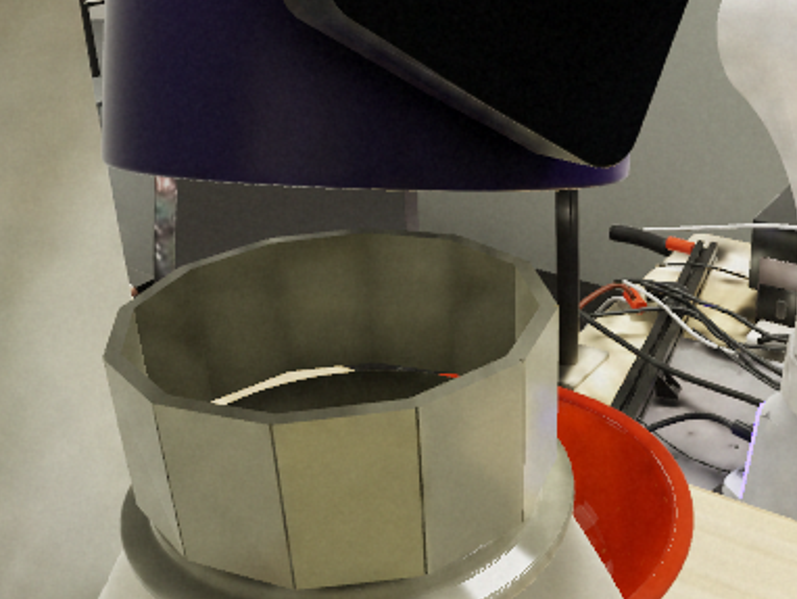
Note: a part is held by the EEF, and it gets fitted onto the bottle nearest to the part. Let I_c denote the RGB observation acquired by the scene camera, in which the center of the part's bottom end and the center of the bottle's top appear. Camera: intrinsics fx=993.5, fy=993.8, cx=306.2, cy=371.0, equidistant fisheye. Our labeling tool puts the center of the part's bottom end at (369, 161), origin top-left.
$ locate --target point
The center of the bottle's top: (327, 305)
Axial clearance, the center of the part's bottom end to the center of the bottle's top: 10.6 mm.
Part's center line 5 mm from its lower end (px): (370, 98)
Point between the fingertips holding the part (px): (292, 98)
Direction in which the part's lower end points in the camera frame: [-0.01, 0.95, 0.30]
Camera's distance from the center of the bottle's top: 8.0 cm
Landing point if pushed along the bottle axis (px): (380, 285)
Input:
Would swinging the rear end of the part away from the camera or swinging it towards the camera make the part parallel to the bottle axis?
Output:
Towards
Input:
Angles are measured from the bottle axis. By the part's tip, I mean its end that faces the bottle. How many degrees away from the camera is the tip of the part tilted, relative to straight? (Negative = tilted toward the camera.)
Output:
-11°
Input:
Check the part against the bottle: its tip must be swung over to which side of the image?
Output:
Right
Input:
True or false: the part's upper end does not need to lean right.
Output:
true
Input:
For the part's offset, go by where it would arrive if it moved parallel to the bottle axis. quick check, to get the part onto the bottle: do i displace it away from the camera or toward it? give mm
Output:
toward the camera, 3 mm
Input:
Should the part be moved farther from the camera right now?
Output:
No
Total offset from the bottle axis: 5 mm
